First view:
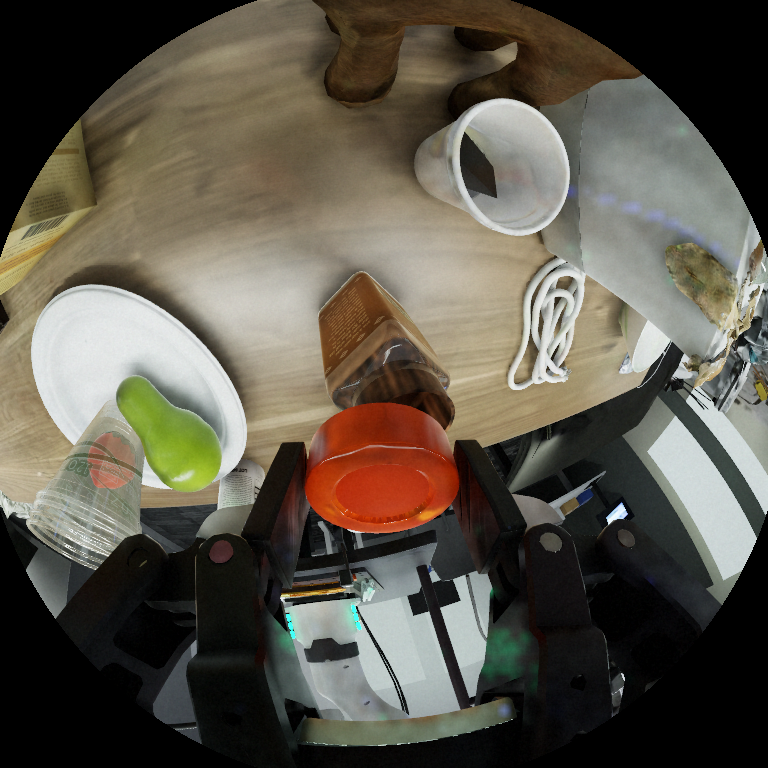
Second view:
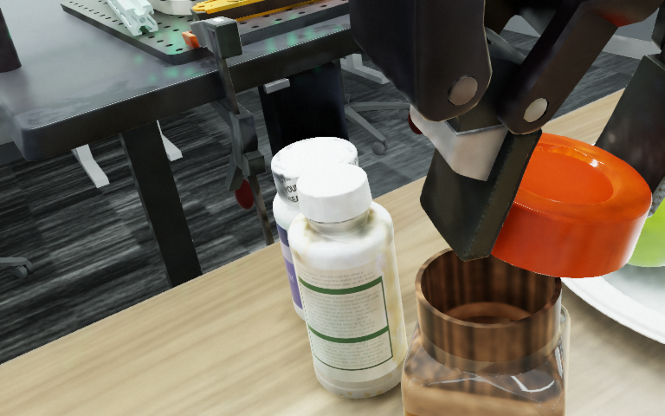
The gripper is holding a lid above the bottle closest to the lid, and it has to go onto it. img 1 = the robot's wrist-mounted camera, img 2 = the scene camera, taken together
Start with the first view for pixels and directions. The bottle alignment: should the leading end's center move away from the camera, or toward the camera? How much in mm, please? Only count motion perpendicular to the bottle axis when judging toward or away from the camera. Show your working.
The first view: leading end at [380, 459], bottle at [409, 427]
The second view: leading end at [540, 222], bottle at [486, 280]
Let g be the gap along the axis, d the offset away from the first view's camera, and s the offset to the right in the first view
s ≈ -12.7 mm
In the first view it looks 6.0 mm out along the axis: 0.8 g + 0.6 d + 0.05 s = 6.0
In the second view it looks 14.0 mm across the axis (right is positive): -0.79 d - 0.62 s = 14.0
Solving: g = 14.1 mm, d = -7.8 mm
=> 7.8 mm away

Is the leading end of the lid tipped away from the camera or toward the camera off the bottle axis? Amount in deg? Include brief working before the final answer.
Leading end at [380, 459]
10 mm back along its center line: [382, 484]
If it were straight, that would be at [388, 486]
The difference has a component of 3.1 px toward the camera
At about 1.59 px/mm, that's 3.1 / 1.59 = 1.9 mm
Its tail end leans asin(1.9 / 10) = 11° that way, so its leading end points away from the camera
=> 11 deg away

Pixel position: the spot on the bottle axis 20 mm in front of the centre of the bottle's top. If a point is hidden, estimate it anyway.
[427, 472]

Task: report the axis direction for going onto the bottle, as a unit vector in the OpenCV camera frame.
[-0.24, -0.63, 0.74]

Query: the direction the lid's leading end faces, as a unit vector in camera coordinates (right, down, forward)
[-0.06, -0.52, 0.85]

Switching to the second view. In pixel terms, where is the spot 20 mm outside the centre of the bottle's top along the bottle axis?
[483, 216]

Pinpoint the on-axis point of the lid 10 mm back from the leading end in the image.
[551, 189]

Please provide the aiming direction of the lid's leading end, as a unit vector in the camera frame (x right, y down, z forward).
[-0.09, 0.83, 0.55]

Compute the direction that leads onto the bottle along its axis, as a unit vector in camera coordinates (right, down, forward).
[0.14, 0.85, 0.50]

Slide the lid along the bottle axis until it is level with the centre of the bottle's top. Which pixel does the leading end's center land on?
[540, 268]

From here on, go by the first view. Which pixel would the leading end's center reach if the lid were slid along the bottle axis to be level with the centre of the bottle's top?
[370, 426]

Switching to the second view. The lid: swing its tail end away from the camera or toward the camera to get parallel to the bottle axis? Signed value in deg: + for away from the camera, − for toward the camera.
0
